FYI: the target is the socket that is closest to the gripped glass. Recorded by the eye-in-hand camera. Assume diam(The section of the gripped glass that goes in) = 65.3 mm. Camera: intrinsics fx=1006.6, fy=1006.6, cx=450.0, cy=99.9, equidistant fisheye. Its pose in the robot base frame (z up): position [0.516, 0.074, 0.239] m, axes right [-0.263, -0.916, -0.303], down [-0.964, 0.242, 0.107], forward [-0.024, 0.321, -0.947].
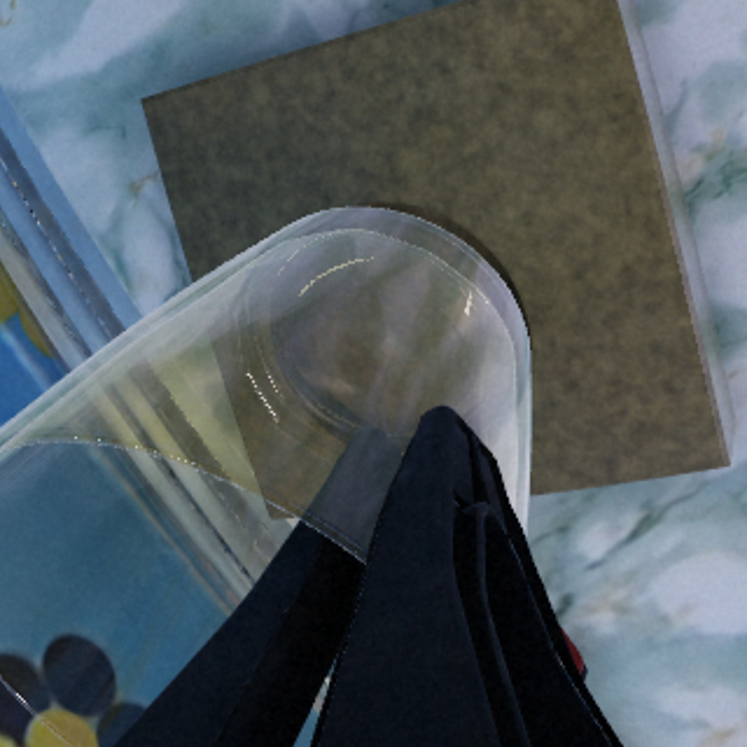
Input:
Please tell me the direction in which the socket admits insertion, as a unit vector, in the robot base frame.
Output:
[0.00, 0.00, -1.00]

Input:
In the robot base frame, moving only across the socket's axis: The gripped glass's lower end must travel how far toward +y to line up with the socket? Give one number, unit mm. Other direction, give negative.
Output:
+12.2

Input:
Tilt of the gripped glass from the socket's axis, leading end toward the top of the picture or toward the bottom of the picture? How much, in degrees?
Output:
11 deg up

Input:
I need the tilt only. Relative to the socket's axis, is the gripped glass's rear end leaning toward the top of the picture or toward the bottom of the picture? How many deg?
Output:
11 deg down

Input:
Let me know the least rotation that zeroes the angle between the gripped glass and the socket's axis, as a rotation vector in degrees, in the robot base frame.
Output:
[-1, 12, 0]

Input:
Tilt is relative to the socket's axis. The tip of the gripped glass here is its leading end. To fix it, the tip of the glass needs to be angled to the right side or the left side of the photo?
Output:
It needs to be angled to the right side.

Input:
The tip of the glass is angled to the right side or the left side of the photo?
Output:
It is angled to the left side.

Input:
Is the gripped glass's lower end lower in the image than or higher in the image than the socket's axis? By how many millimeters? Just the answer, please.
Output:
11.6 mm higher

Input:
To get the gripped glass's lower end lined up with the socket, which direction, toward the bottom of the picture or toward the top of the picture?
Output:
Down

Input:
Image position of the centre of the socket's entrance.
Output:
(394, 338)

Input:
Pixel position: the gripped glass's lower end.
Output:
(382, 340)

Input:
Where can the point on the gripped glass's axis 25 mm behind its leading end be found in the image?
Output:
(344, 409)

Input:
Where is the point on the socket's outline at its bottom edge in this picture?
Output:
(396, 462)

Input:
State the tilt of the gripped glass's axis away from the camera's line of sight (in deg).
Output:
36

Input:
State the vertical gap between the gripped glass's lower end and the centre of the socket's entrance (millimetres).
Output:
31.2

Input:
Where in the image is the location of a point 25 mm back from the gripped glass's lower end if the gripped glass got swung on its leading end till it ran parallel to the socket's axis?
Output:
(332, 384)

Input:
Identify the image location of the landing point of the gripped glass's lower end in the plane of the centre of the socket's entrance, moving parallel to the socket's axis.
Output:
(431, 296)
